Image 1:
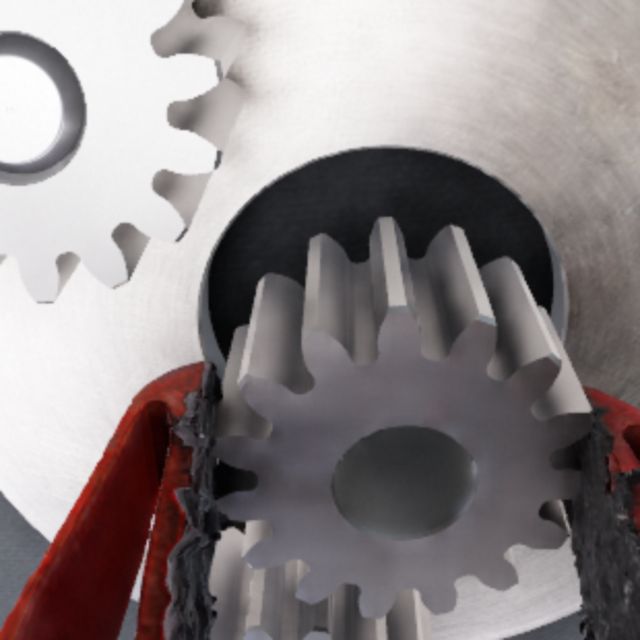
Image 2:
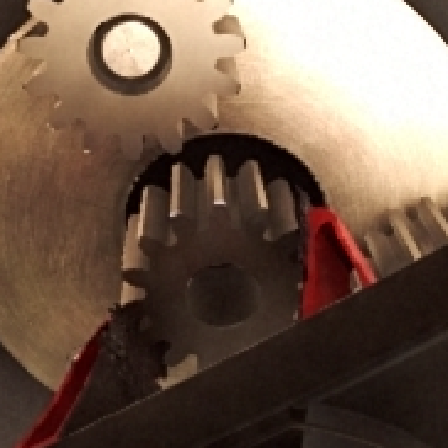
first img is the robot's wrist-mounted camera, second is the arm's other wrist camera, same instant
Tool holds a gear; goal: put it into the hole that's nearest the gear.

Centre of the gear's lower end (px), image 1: (393, 367)
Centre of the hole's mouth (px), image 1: (384, 326)
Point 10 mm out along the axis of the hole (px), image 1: (388, 363)
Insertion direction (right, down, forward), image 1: [0.04, -0.35, 0.93]
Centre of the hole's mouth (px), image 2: (226, 233)
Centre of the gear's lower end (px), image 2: (218, 239)
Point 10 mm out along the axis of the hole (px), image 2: (227, 252)
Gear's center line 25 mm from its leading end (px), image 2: (222, 296)
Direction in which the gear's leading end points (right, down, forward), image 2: [0.04, -0.52, 0.85]
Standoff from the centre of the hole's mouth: 0.66 cm
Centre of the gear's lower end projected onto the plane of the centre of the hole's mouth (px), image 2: (217, 227)
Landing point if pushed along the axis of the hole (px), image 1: (390, 343)

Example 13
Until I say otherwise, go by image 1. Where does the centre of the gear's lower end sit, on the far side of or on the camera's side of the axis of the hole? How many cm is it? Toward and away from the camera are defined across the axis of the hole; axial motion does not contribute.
Far side, 0.27 cm

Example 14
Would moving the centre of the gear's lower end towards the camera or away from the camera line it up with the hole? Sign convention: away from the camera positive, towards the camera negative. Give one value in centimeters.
-0.27

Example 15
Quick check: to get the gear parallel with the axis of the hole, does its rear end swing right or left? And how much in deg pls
0°
